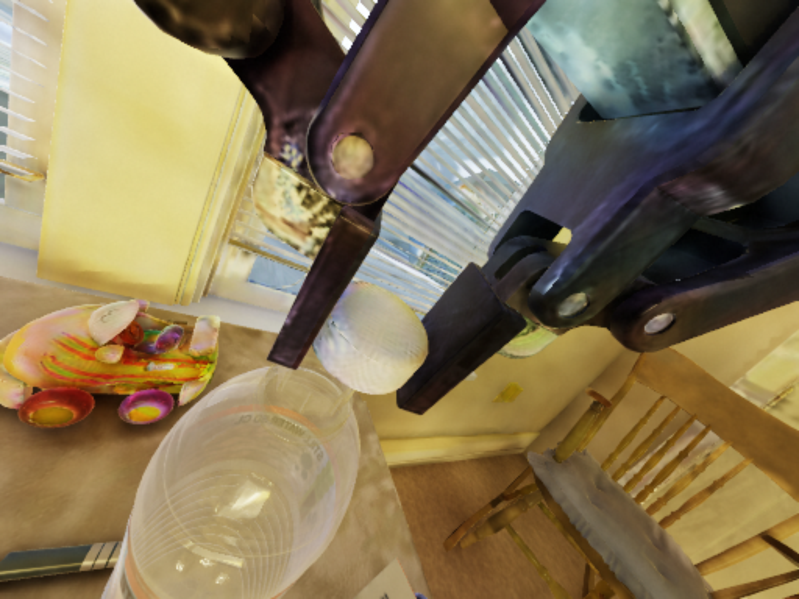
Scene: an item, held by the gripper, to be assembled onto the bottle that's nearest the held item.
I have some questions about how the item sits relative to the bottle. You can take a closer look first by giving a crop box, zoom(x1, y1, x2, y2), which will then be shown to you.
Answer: zoom(170, 210, 460, 500)
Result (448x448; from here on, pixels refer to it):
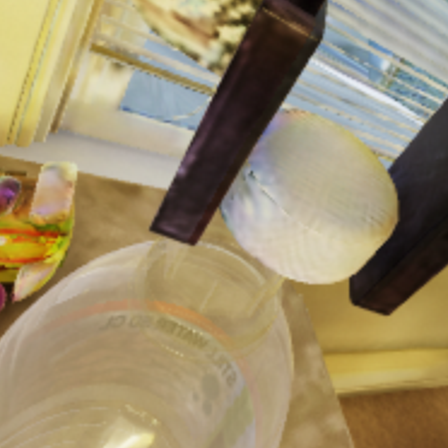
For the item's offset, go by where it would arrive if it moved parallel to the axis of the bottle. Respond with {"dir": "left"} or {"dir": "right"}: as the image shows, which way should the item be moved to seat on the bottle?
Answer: {"dir": "left"}
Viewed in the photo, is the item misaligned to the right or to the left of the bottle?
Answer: Right
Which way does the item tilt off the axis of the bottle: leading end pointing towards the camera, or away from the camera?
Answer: Away
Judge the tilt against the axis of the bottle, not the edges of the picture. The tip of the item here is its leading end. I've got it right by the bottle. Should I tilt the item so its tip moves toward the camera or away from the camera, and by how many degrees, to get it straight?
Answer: Tip toward the camera, 12°
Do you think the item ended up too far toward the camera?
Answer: Yes
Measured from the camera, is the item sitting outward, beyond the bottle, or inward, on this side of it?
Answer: Inward
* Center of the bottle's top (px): [238, 243]
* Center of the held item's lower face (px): [299, 206]
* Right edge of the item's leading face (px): [368, 250]
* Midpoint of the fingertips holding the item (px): [284, 231]
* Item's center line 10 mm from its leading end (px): [328, 167]
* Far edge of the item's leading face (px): [322, 164]
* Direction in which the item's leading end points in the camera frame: [-0.54, 0.71, 0.46]
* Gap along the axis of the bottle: 17.1 mm
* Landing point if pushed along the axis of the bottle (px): [255, 276]
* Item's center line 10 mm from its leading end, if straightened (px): [328, 160]
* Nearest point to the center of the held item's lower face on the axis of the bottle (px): [278, 175]
